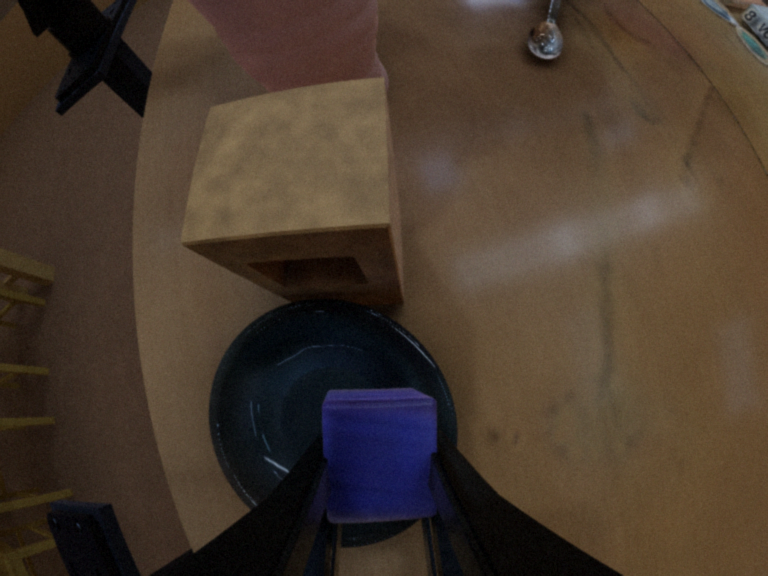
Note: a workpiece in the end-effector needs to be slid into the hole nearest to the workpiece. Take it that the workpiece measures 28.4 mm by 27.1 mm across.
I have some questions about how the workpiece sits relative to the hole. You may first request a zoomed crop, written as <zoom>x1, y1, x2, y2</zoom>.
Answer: <zoom>210, 206, 580, 576</zoom>
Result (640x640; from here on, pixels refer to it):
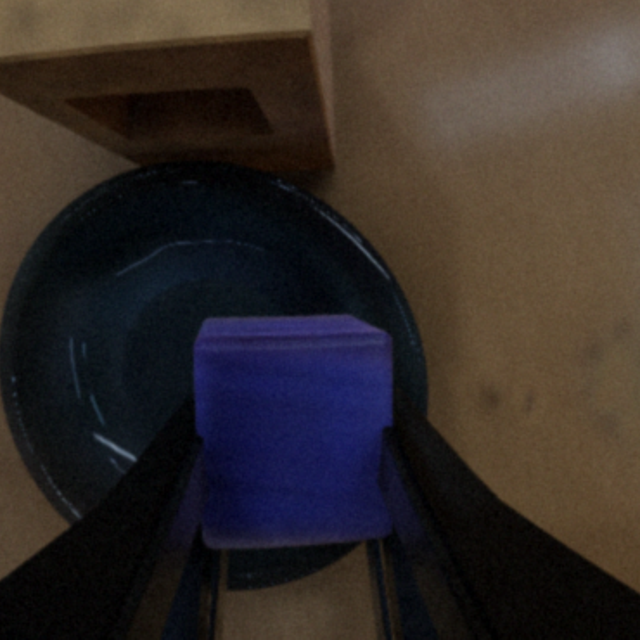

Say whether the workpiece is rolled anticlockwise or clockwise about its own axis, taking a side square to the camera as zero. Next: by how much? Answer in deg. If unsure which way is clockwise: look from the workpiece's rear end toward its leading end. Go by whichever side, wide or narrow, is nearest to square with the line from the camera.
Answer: Clockwise, 5 deg

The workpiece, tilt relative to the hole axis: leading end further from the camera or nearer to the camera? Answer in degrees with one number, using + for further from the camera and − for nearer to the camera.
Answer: -1

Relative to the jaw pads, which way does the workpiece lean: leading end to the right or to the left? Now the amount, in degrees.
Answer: 0 deg

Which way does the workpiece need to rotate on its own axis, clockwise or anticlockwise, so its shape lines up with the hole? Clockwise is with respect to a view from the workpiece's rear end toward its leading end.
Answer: Anticlockwise

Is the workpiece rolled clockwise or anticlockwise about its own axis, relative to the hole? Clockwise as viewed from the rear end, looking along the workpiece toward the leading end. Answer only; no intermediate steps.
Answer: Clockwise

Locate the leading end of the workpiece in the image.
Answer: (285, 324)

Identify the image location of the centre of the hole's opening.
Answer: (178, 118)

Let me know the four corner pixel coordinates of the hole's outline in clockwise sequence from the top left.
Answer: (59, 99), (248, 86), (276, 134), (129, 141)

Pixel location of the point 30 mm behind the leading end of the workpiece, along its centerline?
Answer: (290, 502)

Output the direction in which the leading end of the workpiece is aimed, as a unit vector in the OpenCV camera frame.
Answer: [-0.02, -0.98, 0.19]

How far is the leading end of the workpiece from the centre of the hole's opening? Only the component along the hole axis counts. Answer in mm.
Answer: 33 mm

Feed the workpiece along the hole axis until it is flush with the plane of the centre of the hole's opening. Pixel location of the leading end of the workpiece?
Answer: (280, 116)

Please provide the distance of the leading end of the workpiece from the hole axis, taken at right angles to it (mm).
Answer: 17 mm
